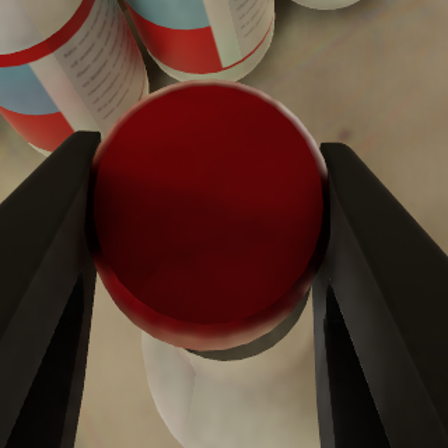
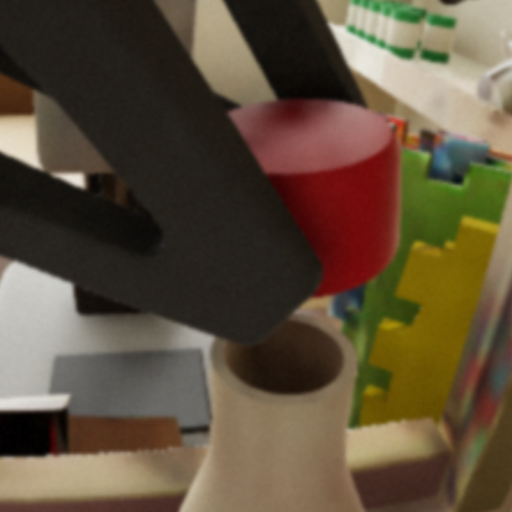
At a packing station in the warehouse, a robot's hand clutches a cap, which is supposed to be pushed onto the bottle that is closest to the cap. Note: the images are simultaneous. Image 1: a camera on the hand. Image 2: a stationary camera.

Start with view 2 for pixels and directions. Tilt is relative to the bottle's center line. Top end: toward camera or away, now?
toward
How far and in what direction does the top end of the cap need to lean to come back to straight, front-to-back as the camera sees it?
5.7° away from the camera
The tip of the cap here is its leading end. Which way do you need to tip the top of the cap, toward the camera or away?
away
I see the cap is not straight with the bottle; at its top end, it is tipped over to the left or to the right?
It is tipped to the left.
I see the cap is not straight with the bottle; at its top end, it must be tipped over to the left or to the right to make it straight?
It must be tipped to the right.
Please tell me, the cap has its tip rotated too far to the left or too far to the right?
Too far to the right.
